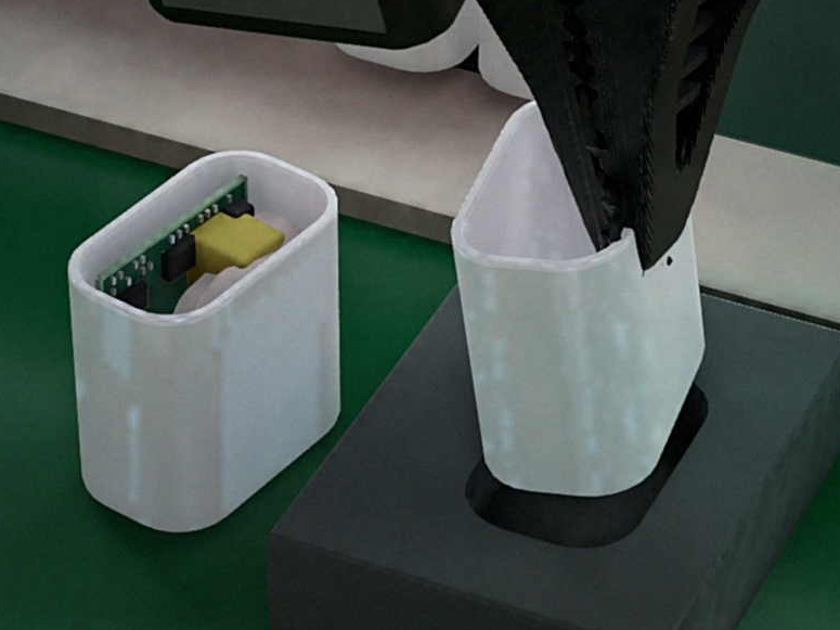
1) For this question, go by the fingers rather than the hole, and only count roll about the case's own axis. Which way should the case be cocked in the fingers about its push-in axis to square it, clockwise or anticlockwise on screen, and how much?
clockwise, 7°
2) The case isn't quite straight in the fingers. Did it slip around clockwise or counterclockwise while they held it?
It slipped around counterclockwise, 7 degrees.
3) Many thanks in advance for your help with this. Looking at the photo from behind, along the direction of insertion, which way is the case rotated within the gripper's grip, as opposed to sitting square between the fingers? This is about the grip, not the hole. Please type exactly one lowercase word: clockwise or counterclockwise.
counterclockwise
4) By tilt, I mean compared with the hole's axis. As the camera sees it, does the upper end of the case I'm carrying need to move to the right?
Yes
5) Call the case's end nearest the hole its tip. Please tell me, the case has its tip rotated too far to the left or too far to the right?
Too far to the right.
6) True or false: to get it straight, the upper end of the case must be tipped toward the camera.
True
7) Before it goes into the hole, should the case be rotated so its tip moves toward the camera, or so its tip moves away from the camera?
It should be rotated so its tip moves away from the camera.
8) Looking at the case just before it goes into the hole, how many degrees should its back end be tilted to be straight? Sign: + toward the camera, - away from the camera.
+2°
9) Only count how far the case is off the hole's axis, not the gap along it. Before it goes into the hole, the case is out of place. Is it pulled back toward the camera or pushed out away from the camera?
Pushed out
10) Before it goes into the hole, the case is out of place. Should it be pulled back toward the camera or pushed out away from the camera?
Pulled back
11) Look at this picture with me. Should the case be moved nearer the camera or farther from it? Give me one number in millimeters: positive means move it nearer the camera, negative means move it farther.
+5.8 mm
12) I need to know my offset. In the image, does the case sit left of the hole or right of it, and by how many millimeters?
Right of it, 1.0 mm
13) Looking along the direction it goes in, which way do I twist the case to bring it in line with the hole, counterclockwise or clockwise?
Twist it 7° clockwise.
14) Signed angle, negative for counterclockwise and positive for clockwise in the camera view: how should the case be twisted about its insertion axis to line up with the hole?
7°
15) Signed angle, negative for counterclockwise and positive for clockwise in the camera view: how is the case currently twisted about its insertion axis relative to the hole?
-7°
